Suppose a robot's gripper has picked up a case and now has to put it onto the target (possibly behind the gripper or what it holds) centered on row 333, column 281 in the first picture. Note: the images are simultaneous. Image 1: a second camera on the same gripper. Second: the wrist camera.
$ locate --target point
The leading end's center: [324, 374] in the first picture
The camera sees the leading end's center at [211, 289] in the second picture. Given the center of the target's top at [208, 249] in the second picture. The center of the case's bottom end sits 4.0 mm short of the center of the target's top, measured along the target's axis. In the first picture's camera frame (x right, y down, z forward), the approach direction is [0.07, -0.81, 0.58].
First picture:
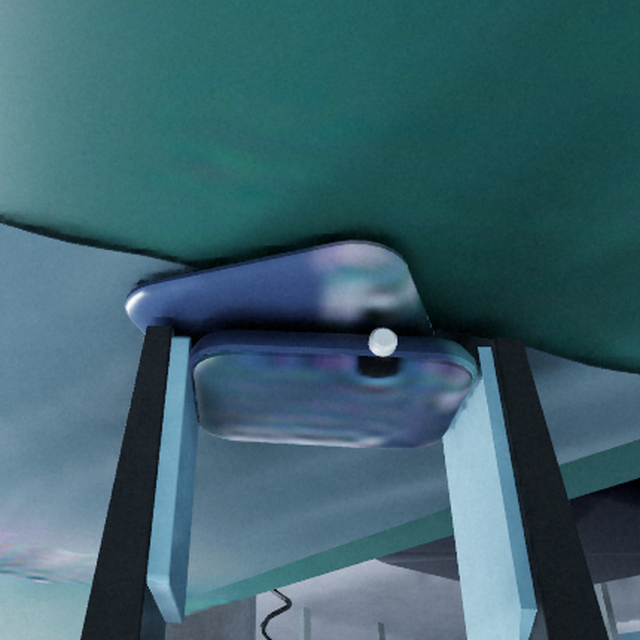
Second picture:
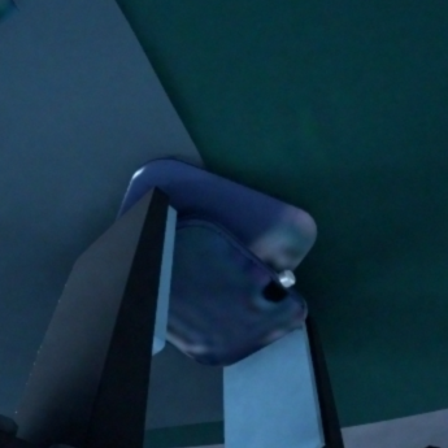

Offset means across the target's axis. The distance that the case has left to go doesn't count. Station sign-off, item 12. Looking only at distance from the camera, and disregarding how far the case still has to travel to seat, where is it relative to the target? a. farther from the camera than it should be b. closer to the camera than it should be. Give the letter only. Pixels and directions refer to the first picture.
a
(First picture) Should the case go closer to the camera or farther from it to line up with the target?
Closer
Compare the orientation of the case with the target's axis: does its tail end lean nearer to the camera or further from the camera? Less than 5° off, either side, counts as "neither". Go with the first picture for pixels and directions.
neither
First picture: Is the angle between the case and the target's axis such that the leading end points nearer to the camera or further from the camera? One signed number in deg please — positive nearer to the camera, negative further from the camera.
1
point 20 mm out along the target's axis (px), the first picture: [280, 446]
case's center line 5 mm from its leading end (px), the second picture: [211, 304]
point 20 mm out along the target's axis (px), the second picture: [208, 309]
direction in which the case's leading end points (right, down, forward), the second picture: [0.02, -0.72, 0.69]
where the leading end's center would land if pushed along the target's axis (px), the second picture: [211, 278]
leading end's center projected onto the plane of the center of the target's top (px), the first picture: [323, 353]
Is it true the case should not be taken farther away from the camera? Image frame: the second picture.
Yes
